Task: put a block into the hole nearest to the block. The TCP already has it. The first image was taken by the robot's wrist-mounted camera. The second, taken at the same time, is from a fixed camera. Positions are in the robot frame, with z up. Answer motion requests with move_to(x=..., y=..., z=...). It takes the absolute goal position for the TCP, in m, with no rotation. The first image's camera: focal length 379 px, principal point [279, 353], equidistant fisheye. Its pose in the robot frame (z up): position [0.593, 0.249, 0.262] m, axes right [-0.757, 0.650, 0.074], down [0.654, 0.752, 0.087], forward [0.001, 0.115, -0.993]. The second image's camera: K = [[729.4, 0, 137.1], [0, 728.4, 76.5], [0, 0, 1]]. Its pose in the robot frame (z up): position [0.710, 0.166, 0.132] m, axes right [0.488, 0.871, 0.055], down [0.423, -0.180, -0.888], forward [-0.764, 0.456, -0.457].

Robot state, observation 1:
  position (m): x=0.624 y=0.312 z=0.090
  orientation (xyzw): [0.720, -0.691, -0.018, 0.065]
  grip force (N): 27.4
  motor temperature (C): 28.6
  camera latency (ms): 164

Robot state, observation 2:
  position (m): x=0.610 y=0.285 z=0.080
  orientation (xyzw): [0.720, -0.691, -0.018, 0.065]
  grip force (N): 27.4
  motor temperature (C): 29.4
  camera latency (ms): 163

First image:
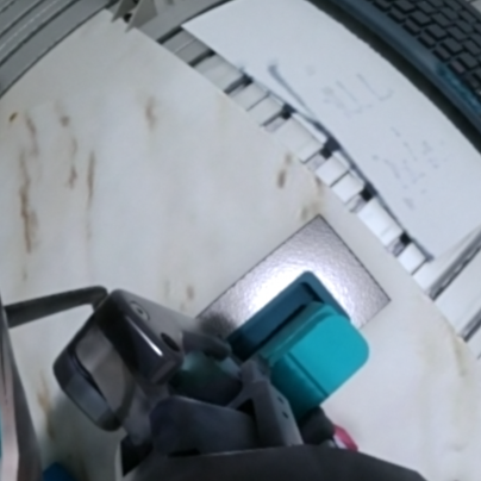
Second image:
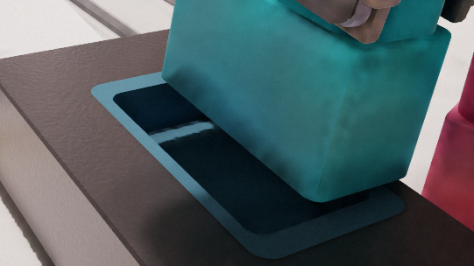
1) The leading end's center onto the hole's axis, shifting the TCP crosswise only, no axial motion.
move_to(x=0.608, y=0.273, z=0.080)

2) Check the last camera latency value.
163 ms

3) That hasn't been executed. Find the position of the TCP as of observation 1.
x=0.624 y=0.312 z=0.090
